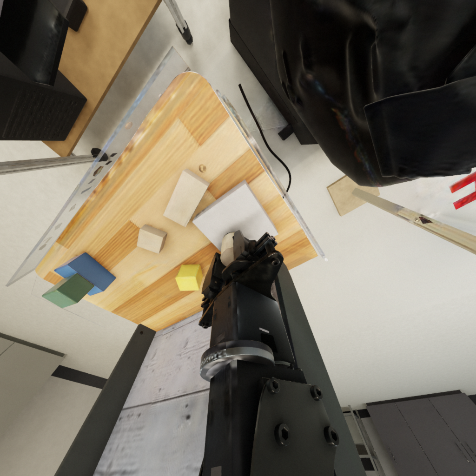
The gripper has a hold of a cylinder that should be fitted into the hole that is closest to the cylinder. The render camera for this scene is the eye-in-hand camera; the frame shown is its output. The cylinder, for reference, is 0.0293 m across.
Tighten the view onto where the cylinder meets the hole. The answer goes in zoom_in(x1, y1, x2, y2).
zoom_in(170, 200, 270, 300)
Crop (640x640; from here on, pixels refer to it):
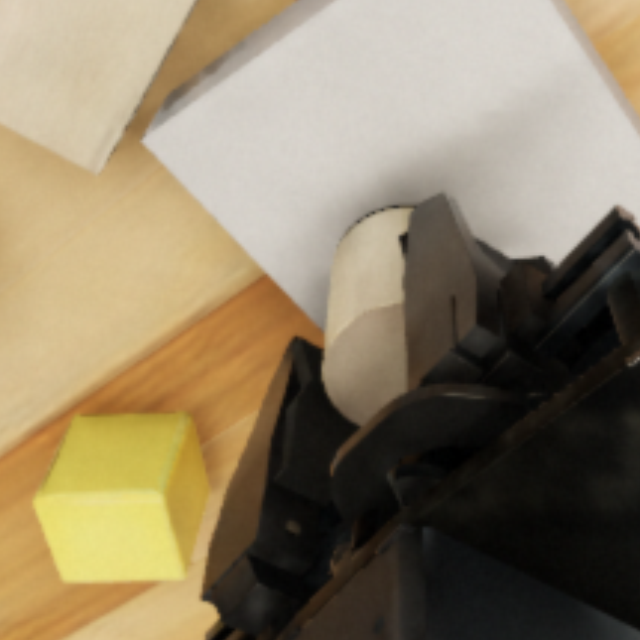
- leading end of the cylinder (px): (408, 273)
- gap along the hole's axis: 5.6 mm
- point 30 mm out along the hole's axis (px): (403, 367)
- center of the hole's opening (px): (409, 270)
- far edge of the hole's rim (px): (405, 331)

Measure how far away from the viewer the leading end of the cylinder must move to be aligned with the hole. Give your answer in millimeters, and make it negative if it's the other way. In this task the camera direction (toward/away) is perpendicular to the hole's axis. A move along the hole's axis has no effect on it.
3.1

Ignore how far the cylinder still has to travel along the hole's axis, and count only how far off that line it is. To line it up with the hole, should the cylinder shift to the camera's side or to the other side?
the other side
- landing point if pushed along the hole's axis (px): (409, 257)
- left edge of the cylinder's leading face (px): (331, 270)
